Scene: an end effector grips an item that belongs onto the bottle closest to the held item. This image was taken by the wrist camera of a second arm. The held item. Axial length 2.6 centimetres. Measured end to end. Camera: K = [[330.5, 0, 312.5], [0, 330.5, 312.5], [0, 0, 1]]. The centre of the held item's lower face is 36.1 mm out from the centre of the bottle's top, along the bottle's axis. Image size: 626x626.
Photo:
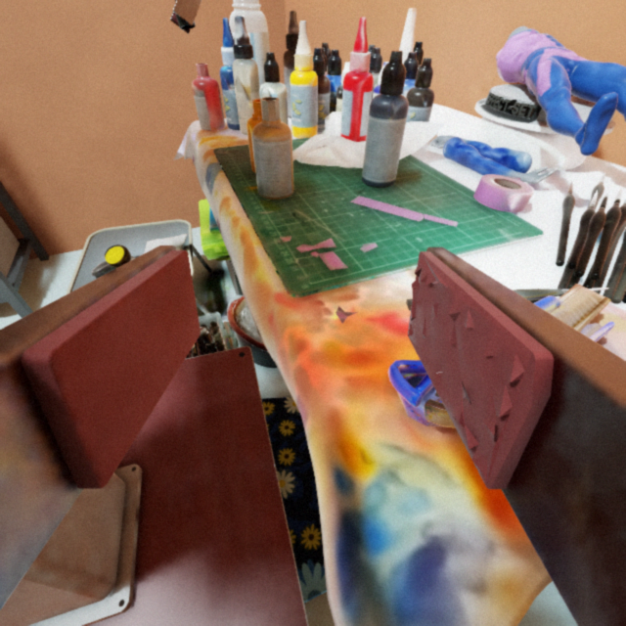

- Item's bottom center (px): [187, 27]
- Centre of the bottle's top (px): [201, 64]
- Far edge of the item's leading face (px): [188, 29]
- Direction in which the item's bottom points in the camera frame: [0.20, 0.85, 0.49]
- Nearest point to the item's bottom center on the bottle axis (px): [194, 27]
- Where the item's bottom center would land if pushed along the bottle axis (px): [195, 64]
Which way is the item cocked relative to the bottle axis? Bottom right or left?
Right
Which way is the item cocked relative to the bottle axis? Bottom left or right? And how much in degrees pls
8° right
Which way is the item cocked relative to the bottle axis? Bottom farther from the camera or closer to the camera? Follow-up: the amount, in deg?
17° closer
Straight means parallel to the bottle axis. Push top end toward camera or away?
toward
